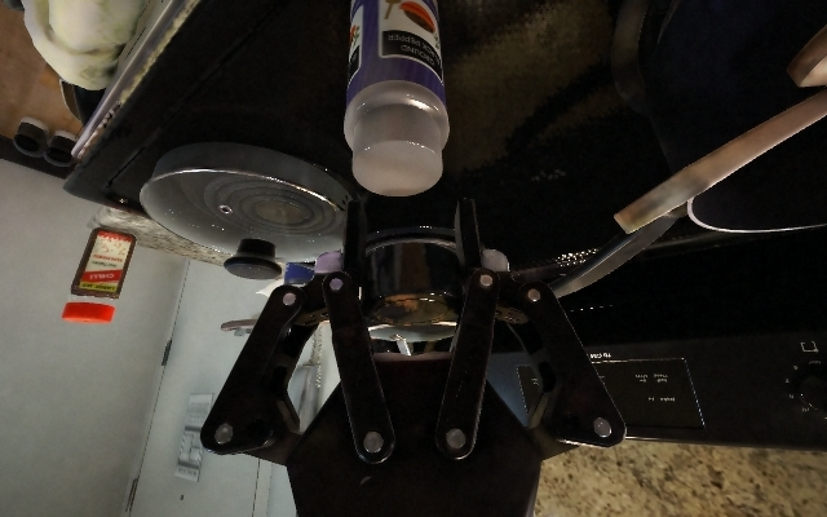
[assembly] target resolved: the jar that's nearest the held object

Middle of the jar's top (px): (397, 172)
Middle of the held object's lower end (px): (410, 267)
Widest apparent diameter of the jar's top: 90 px
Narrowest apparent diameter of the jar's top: 56 px
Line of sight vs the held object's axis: 63 deg
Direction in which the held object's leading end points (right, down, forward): [-0.04, -0.88, 0.48]
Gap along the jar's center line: 35.4 mm
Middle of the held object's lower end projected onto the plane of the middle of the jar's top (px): (408, 200)
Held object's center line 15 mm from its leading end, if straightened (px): (411, 299)
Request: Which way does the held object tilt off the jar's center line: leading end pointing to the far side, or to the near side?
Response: Far side
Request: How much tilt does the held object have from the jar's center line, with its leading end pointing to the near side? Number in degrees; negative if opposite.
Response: -8
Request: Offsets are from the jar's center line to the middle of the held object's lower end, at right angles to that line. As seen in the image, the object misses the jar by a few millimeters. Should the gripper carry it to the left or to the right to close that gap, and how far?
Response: To the left, 4.8 mm
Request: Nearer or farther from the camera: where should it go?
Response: nearer
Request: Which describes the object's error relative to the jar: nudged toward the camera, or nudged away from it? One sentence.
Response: It's nudged away from the camera.
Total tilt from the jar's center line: 8 deg
